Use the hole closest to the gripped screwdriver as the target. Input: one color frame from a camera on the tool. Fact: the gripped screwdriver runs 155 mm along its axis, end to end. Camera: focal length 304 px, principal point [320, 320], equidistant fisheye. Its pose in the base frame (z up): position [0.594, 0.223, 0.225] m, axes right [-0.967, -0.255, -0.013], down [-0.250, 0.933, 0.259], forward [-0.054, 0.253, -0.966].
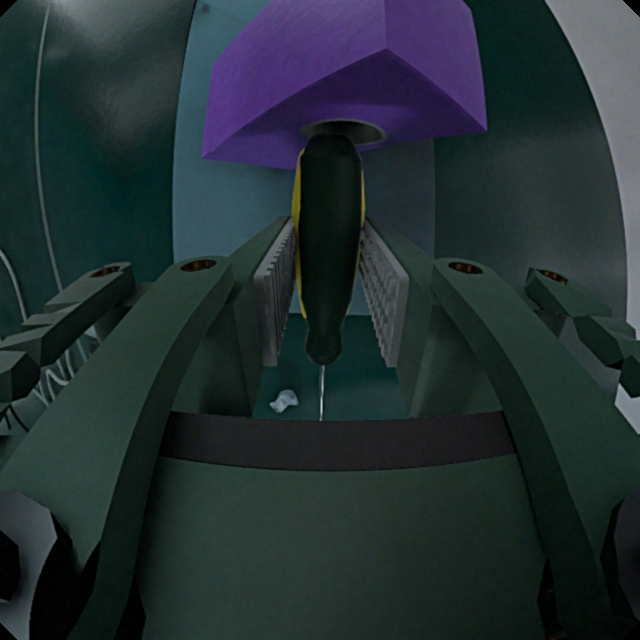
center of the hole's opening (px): [344, 133]
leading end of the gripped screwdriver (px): [331, 133]
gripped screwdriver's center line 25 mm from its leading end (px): [328, 199]
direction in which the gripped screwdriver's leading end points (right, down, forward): [0.03, -0.91, -0.41]
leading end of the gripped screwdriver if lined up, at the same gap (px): [344, 137]
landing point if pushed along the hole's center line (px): [331, 129]
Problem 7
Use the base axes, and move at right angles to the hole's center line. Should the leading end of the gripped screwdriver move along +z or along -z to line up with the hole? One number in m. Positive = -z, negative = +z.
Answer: 0.0044
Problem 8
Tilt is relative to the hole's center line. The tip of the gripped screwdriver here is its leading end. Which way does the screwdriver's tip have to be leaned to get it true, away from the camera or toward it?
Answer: Away
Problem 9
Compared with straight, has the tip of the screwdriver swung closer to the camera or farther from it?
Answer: closer
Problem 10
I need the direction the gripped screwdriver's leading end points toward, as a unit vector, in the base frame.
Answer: [0.22, -0.96, 0.16]
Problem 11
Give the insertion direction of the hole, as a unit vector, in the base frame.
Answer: [0.22, -0.98, 0.00]
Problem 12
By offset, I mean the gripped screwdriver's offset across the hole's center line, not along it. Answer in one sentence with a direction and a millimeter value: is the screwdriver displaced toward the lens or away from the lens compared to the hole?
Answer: It is displaced 4.5 mm toward the lens.
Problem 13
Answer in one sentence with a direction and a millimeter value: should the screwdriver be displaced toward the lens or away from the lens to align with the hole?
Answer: It should be displaced 4.5 mm away from the lens.
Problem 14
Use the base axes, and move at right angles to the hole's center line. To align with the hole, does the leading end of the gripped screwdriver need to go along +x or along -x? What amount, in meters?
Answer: 0.0050 m -x
